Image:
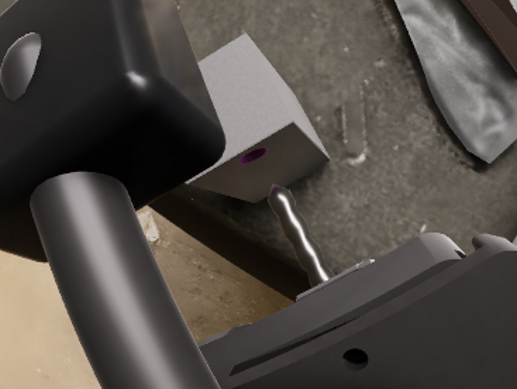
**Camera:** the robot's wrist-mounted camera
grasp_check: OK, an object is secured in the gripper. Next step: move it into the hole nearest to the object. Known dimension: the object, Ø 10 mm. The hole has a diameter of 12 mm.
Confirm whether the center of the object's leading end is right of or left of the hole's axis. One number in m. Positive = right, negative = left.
0.0019
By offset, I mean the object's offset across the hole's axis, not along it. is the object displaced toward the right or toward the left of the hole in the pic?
toward the right
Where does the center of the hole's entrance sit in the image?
(253, 155)
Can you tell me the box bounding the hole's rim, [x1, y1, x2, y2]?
[240, 148, 266, 163]
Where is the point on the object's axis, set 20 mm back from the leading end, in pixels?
(295, 227)
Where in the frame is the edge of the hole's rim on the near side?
(251, 151)
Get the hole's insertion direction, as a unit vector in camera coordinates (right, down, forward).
[-0.46, -0.82, 0.34]
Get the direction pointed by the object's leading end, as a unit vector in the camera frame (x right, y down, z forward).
[-0.46, -0.81, 0.36]
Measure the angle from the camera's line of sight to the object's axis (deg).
74
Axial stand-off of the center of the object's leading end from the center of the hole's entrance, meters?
0.0139 m
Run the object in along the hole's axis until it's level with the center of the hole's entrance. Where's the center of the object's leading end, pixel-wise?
(257, 153)
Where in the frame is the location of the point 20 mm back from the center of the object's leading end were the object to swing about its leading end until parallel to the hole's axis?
(295, 227)
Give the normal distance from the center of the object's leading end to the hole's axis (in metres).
0.0019
